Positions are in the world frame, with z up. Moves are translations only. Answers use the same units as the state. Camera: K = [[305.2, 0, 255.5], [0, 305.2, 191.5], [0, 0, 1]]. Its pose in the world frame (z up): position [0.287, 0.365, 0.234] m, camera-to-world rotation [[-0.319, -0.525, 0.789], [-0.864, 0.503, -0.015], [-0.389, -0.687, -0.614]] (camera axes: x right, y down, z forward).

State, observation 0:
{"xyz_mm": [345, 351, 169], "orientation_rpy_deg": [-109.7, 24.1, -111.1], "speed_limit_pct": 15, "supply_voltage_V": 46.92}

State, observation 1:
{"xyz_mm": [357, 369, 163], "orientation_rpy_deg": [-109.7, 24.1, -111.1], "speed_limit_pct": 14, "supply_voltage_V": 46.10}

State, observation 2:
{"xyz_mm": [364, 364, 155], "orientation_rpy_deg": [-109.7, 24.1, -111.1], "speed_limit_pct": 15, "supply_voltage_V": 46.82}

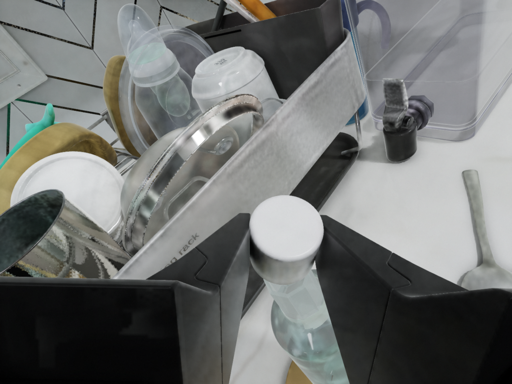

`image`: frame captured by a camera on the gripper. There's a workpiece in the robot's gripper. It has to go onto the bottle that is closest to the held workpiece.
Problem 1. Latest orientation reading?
[-109.7, 24.1, -111.1]
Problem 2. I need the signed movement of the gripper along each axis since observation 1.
[7, -5, -8]
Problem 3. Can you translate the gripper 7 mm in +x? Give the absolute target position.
[371, 364, 155]
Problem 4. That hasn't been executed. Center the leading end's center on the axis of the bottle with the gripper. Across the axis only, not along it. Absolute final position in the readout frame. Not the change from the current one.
[360, 366, 155]
